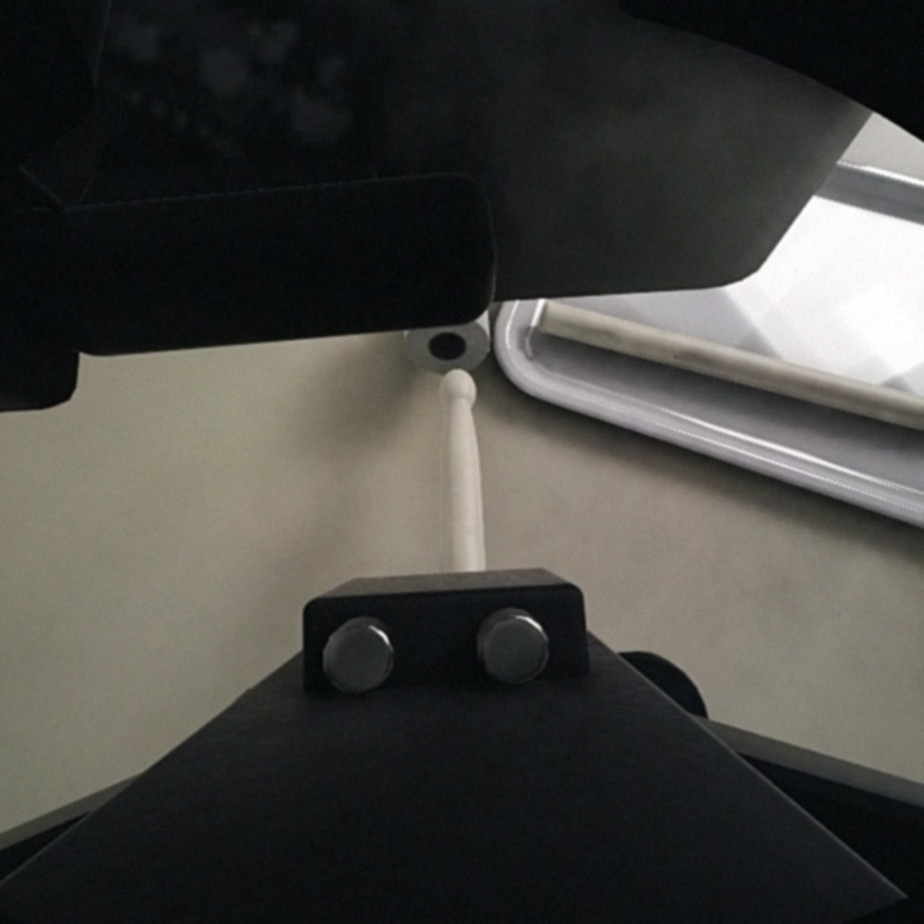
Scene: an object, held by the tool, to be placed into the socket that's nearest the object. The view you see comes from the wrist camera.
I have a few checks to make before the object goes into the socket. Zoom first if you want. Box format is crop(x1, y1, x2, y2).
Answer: crop(350, 300, 540, 490)
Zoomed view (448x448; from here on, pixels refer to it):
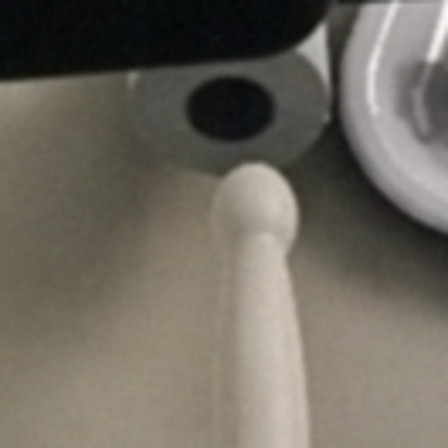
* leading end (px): [252, 172]
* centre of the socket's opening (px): [230, 110]
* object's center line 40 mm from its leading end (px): [259, 372]
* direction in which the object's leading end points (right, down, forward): [-0.03, -0.86, 0.50]
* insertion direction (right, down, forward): [-0.04, -0.86, 0.51]
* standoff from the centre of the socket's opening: 14.5 mm
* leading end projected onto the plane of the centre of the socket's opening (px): [250, 110]
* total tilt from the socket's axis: 0 degrees
